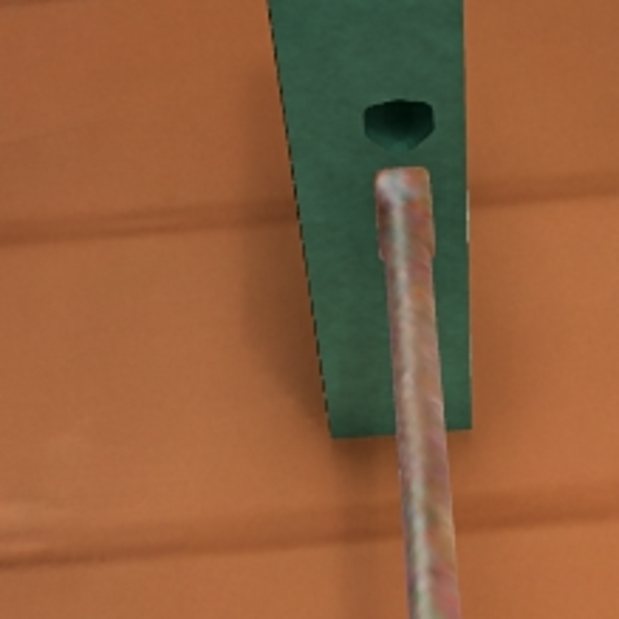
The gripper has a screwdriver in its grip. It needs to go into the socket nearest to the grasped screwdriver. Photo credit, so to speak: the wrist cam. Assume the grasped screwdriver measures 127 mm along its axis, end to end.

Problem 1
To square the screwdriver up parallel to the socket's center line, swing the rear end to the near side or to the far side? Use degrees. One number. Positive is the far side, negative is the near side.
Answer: -5
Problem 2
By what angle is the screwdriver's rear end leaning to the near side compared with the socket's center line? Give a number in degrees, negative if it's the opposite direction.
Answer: -5
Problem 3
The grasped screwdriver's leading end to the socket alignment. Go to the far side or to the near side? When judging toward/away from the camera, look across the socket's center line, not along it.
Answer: far side
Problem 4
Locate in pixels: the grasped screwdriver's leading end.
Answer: [401, 175]
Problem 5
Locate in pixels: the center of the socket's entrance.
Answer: [399, 126]
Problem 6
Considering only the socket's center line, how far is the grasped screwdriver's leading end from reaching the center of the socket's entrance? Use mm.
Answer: 10 mm
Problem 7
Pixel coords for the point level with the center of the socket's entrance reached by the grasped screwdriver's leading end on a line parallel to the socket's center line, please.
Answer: [396, 110]
